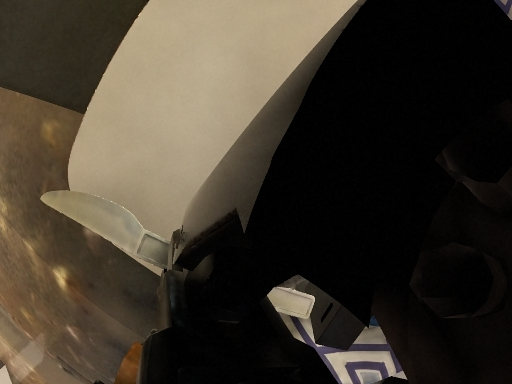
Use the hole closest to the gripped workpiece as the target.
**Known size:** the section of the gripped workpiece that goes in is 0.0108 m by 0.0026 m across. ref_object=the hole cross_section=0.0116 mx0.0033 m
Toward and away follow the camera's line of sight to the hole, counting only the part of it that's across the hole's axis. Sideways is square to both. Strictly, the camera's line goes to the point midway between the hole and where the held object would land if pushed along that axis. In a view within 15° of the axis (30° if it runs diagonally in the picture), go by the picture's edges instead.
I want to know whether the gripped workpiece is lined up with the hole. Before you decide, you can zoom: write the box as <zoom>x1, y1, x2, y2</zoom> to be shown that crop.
<zoom>250, 254, 380, 384</zoom>
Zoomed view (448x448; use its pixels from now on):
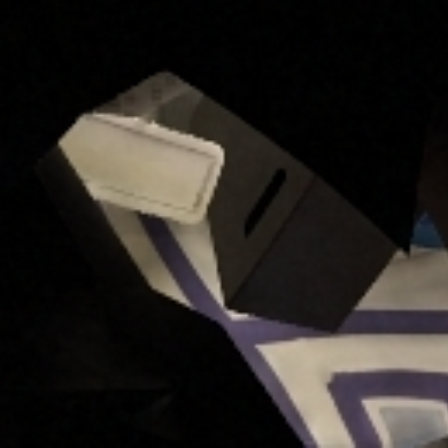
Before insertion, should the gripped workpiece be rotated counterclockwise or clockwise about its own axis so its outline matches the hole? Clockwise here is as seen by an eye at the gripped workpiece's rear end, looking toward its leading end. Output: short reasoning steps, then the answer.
Across its leading end, its midline runs from [197, 226] to [225, 146]
Matched to the hole, that would run from [193, 217] to [230, 154]
So it's rolled about 28° counterclockwise
Answer: clockwise
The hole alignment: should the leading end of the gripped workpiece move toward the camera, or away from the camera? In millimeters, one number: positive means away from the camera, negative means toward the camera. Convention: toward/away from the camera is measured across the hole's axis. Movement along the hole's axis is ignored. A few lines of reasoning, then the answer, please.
Leading end at [211, 186], hole at [264, 201]
Gap along the axis ≈ 10.9 mm
Pushed straight in, it lands at [286, 207]
Its miss has a component of 23.2 px toward the camera
Scale that way ≈ 3.22 px/mm
Offset = 23.2 / 3.22 = 7.2 mm
Answer: 7.2
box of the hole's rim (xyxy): [244, 166, 286, 238]
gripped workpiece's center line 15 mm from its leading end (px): [99, 152]
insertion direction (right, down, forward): [0.93, 0.37, 0.01]
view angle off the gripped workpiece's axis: 69°
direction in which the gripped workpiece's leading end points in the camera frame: [0.93, 0.36, 0.00]
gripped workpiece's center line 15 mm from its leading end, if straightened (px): [100, 151]
